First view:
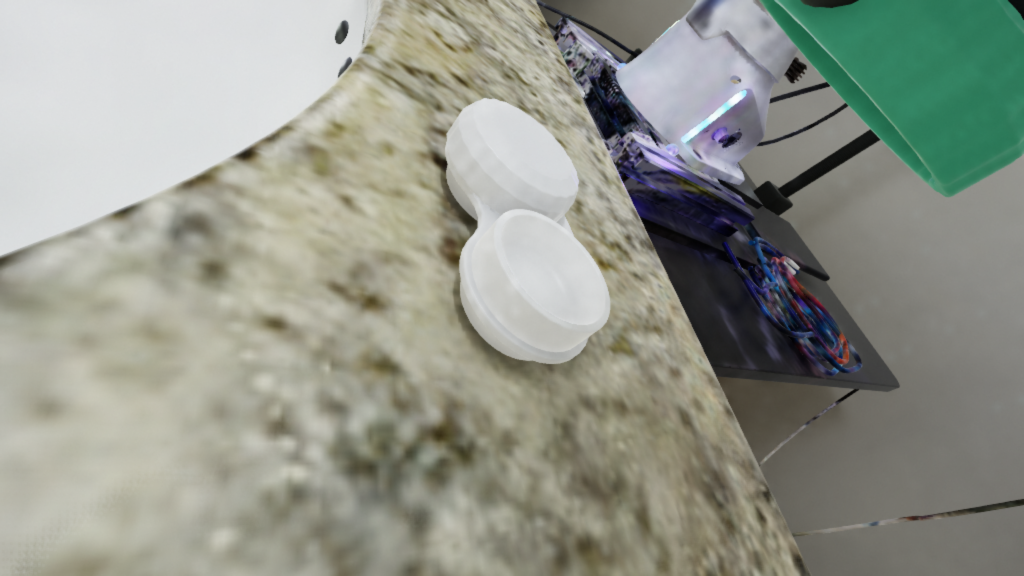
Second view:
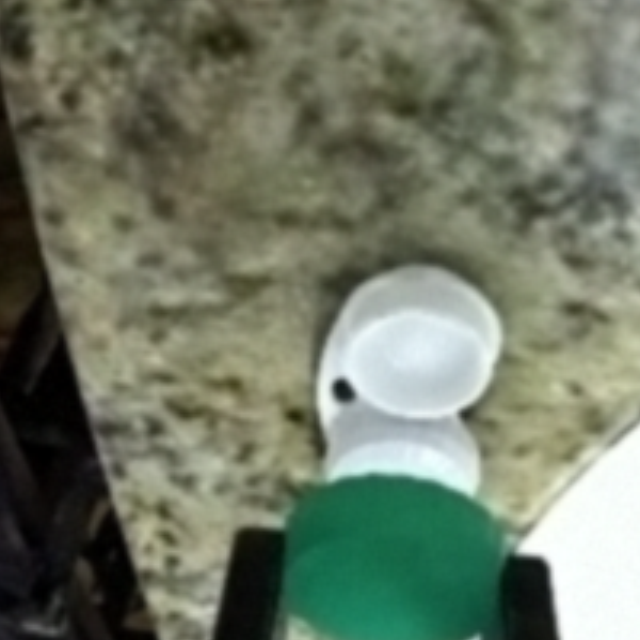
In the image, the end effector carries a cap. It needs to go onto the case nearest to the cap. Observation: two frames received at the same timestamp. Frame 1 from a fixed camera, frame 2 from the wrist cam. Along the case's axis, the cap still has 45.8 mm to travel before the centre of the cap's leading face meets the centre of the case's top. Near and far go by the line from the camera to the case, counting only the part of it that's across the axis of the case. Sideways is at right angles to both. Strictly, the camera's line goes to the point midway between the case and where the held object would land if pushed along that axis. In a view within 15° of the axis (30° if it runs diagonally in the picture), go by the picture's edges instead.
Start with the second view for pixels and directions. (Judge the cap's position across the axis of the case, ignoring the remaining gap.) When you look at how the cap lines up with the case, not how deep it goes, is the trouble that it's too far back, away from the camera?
No
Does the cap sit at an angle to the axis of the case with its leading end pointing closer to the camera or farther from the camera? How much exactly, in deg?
0.5° farther
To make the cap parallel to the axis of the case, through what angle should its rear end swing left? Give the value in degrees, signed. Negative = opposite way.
-1.0
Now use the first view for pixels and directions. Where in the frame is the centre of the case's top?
(556, 266)
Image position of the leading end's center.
(841, 85)
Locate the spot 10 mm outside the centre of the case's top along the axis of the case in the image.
(594, 232)
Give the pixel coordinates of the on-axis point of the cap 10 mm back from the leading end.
(947, 3)
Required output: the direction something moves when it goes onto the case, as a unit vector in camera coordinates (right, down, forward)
[-0.58, 0.55, 0.60]
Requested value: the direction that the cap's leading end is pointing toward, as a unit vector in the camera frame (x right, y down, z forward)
[-0.60, 0.54, 0.59]
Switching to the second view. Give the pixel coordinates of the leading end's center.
(396, 547)
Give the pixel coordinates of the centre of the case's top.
(416, 365)
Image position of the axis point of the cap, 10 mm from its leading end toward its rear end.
(387, 607)
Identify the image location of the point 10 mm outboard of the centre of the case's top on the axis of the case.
(411, 405)
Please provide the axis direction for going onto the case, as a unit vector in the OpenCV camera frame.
[0.10, -0.80, 0.59]
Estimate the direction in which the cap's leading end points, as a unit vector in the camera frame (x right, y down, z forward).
[0.11, -0.80, 0.59]
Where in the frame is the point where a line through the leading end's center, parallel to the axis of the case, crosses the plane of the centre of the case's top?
(420, 330)
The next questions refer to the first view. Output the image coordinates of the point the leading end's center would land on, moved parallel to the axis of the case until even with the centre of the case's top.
(567, 304)
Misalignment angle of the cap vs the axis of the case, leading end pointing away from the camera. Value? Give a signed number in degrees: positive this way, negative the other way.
-0.5
